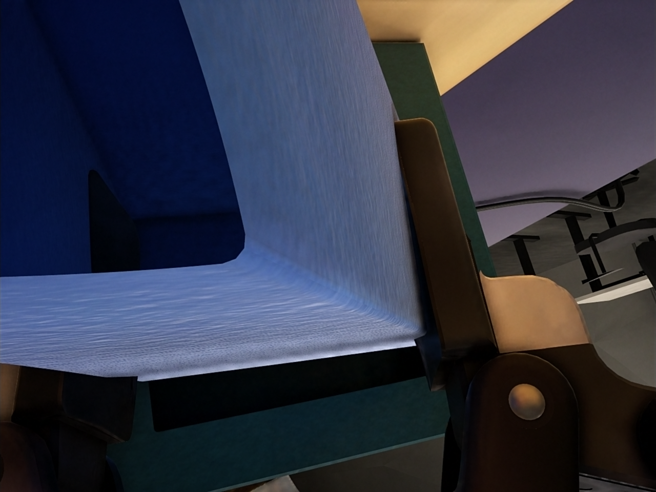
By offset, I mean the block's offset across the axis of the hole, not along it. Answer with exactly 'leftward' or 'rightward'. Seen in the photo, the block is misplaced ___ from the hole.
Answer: leftward
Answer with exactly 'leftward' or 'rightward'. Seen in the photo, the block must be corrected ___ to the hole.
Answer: rightward
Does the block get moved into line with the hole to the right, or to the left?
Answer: right
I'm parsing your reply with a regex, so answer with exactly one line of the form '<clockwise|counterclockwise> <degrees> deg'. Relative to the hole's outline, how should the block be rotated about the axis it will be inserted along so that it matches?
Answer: counterclockwise 3 deg
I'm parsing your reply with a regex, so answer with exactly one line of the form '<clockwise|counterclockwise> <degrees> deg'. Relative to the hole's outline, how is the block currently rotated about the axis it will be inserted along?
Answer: clockwise 3 deg
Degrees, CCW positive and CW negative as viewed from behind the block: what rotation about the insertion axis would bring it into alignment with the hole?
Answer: 3°
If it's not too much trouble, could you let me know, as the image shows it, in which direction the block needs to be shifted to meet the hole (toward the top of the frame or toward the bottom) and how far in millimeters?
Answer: Toward the bottom of the frame, 7 mm
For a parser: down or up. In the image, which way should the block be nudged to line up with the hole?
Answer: down
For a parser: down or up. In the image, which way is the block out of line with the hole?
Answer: up
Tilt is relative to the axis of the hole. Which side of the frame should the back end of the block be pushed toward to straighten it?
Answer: Right
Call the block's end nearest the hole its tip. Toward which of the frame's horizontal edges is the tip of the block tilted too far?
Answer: Toward the top edge
